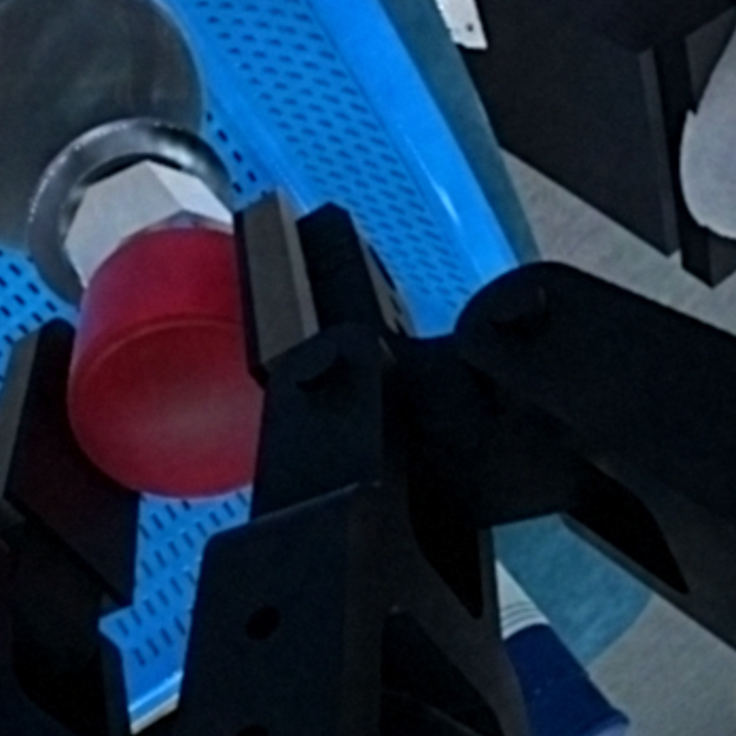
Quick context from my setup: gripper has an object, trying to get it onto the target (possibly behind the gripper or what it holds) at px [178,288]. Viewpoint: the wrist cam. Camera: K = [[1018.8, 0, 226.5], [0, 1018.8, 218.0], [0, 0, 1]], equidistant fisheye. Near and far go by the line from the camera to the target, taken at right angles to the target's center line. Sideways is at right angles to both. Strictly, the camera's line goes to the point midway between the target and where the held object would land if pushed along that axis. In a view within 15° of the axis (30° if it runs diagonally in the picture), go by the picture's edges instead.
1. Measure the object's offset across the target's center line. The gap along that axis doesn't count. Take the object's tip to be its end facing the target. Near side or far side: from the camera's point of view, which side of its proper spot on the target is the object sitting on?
Far side
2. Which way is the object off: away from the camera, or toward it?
away
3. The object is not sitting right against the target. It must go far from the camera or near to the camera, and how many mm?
Near to the camera, by 1.9 mm.
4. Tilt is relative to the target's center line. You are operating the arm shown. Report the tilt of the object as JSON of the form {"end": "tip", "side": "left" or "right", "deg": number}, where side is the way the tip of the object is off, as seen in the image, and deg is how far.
{"end": "tip", "side": "right", "deg": 16.9}
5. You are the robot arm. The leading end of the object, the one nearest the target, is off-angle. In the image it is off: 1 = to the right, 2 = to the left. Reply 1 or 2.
1
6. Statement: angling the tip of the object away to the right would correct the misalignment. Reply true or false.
false
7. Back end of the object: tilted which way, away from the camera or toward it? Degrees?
Toward the camera, 9.4°
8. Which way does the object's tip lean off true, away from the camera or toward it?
Away
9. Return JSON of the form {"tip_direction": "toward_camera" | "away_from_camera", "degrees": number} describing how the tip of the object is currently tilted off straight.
{"tip_direction": "away_from_camera", "degrees": 9.4}
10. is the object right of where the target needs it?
no
